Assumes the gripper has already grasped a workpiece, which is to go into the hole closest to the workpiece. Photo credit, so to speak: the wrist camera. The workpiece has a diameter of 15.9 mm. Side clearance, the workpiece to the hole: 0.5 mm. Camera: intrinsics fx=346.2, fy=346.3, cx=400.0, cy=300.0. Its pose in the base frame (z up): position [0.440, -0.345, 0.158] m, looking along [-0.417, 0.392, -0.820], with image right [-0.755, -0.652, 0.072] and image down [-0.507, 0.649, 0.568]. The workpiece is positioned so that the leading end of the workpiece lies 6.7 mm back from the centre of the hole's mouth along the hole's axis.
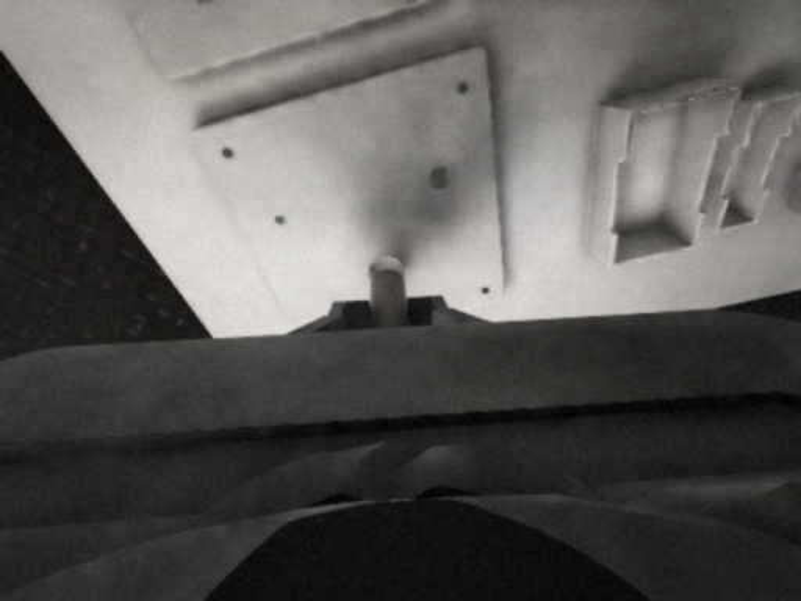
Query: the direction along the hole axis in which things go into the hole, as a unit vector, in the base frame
[0.00, 0.00, -1.00]
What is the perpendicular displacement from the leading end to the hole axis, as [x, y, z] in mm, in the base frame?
[1.1, -1.1, 0.0]
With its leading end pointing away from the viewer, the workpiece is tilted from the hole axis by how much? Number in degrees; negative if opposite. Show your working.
Leading end at (387, 283)
30 mm back along its center line: (389, 325)
If it were straight, that would be at (390, 323)
The difference has a component of 2.5 px away from the viewer
At about 1.98 px/mm, that's 2.5 / 1.98 = 1.3 mm
Its back end leans asin(1.3 / 30) = 2° that way, so its leading end points toward the viewer
Answer: -2
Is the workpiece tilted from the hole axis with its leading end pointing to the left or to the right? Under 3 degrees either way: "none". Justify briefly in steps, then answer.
Leading end at (387, 283)
30 mm back along its center line: (389, 325)
If it were straight, that would be at (390, 323)
The difference has a component of 1.0 px to the left
At about 2.53 px/mm, that's 1.0 / 2.53 = 0.4 mm
Its back end leans asin(0.4 / 30) = 1° that way, so its leading end points to the right
Answer: none
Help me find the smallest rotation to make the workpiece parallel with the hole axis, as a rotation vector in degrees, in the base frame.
[2, 1, 0]
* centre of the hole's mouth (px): (386, 273)
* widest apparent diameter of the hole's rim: 36 px
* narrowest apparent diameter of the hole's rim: 31 px
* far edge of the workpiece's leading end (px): (388, 296)
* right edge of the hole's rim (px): (404, 271)
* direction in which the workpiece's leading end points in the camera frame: [-0.06, -0.60, 0.80]
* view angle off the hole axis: 30 degrees
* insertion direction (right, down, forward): [-0.07, -0.57, 0.82]
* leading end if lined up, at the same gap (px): (387, 280)
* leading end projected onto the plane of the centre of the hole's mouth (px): (387, 275)
